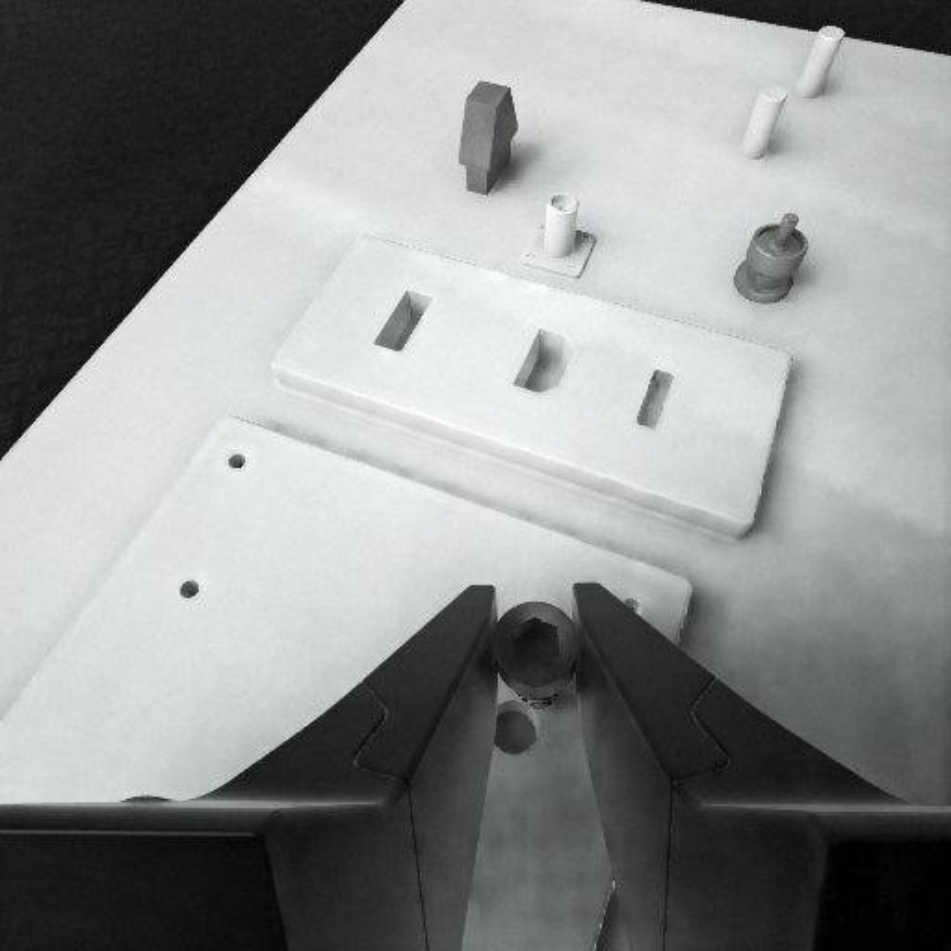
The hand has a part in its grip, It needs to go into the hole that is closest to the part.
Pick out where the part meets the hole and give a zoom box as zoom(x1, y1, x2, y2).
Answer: zoom(460, 590, 660, 790)
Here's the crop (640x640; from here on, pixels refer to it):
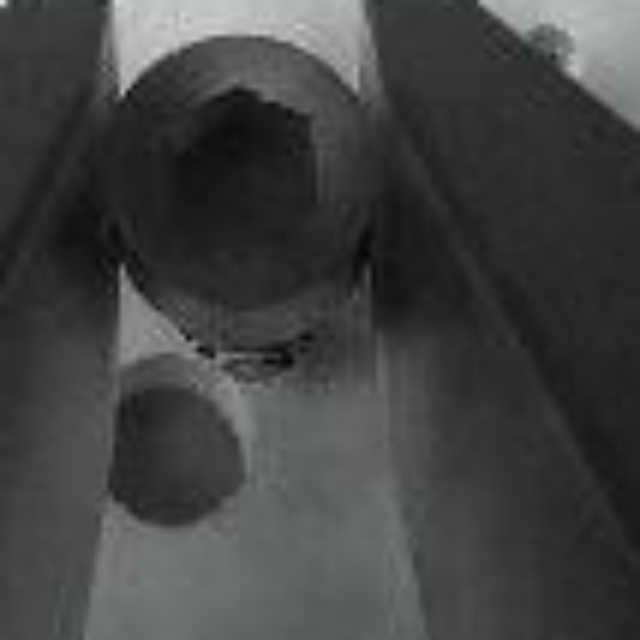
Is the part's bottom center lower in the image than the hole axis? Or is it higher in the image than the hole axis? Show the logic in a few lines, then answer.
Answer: Bottom at (247, 306), hole at (171, 437)
Gap along the axis ≈ 1.0 mm
Pushed straight in, it lands at (246, 310)
Its miss has a component of 126.1 px toward the top of the picture
Scale that way ≈ 18.42 px/mm
Offset = 126.1 / 18.42 = 6.8 mm
Final answer: Higher
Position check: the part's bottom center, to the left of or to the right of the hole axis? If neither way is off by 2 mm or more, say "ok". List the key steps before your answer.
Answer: Bottom at (247, 306), hole at (171, 437)
Gap along the axis ≈ 1.0 mm
Pushed straight in, it lands at (246, 310)
Its miss has a component of 79.3 px to the right
Scale that way ≈ 17.78 px/mm
Offset = 79.3 / 17.78 = 4.5 mm
Final answer: Right
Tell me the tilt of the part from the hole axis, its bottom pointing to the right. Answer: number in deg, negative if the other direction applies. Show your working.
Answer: Bottom at (247, 306)
20 mm back along its center line: (242, 213)
If it were straight, that would be at (268, 212)
The difference has a component of 25.6 px to the left
At about 20.55 px/mm, that's 25.6 / 20.55 = 1.2 mm
Its upper end leans asin(1.2 / 20) = 3° that way, so its bottom points to the right
Final answer: 3
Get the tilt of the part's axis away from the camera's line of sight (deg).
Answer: 13
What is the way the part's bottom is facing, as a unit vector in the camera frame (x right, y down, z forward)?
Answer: [0.09, 0.50, 0.86]
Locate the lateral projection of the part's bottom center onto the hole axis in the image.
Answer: (171, 434)
